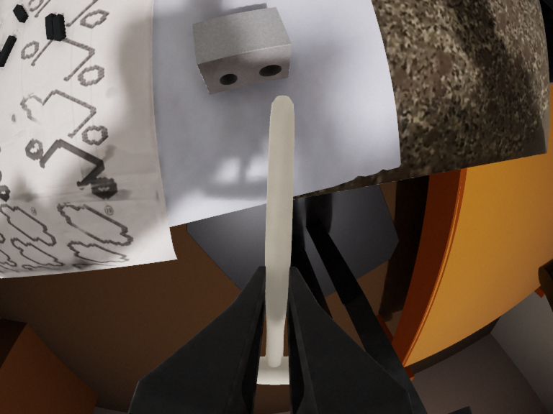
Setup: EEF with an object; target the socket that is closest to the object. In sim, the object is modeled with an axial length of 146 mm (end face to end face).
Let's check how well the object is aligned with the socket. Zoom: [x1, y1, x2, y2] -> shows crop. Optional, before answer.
[190, 20, 350, 180]
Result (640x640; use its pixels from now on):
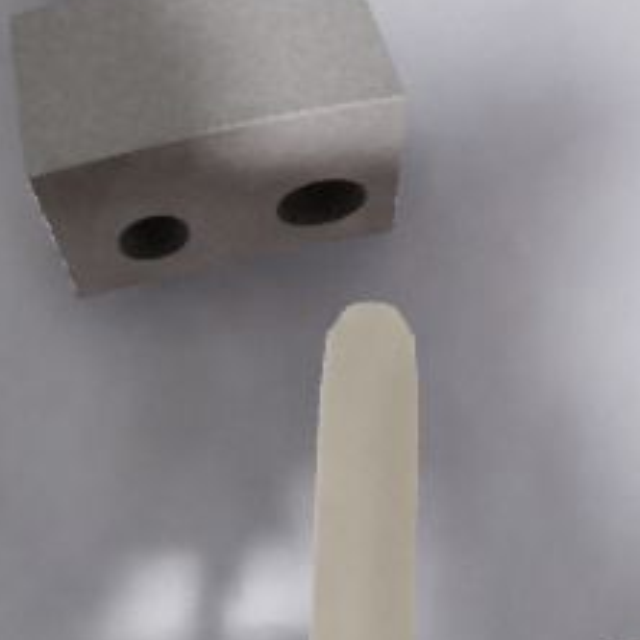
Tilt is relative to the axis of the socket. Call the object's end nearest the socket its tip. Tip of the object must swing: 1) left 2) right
1
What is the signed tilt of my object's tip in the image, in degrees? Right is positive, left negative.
15°
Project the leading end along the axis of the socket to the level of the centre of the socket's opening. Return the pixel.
(337, 202)
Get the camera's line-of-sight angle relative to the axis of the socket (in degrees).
53
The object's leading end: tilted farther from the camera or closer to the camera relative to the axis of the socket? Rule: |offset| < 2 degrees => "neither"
farther
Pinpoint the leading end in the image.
(371, 312)
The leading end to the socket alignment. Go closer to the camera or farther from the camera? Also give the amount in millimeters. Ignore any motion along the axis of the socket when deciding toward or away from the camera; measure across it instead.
1 mm closer
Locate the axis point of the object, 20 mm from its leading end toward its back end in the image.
(367, 447)
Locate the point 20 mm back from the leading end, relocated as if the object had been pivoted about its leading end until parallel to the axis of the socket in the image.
(410, 444)
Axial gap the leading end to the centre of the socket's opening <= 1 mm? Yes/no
no
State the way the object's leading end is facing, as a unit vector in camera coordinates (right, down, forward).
[0.03, -0.99, 0.13]
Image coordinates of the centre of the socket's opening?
(321, 203)
